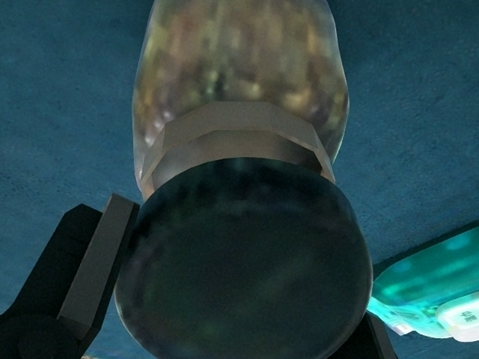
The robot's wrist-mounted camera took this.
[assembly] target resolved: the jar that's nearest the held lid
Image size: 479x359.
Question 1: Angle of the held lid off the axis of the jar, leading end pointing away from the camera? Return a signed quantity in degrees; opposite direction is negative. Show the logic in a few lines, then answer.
If it were straight, the held lid would be seen about 58° from end-on
It's seen about 43° from end-on
Its tail end leans 58 - 43 = 15° towards the camera, so its leading end points away from the camera
=> +15

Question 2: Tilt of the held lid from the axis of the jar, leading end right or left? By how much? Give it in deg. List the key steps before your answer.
Leading end at [245, 263]
10 mm back along its center line: [246, 291]
If it were straight, that would be at [247, 296]
The difference has a component of 0.5 px left
At about 3.87 px/mm, that's 0.5 / 3.87 = 0.1 mm
Its tail end leans asin(0.1 / 10) = 1° that way, so its leading end points right
=> 1 degree right

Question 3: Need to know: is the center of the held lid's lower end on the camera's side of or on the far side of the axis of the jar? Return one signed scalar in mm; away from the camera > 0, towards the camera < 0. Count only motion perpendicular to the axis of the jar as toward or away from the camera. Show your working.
Leading end at [245, 263], jar at [237, 200]
Gap along the axis ≈ 24.0 mm
Pushed straight on, it lands at [241, 198]
Its miss has a component of 1.1 px towards the camera
Scale that way ≈ 2.07 px/mm
Offset = 1.1 / 2.07 = 0.5 mm
=> -0.5
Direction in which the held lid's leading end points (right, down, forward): [-0.02, -0.53, 0.85]
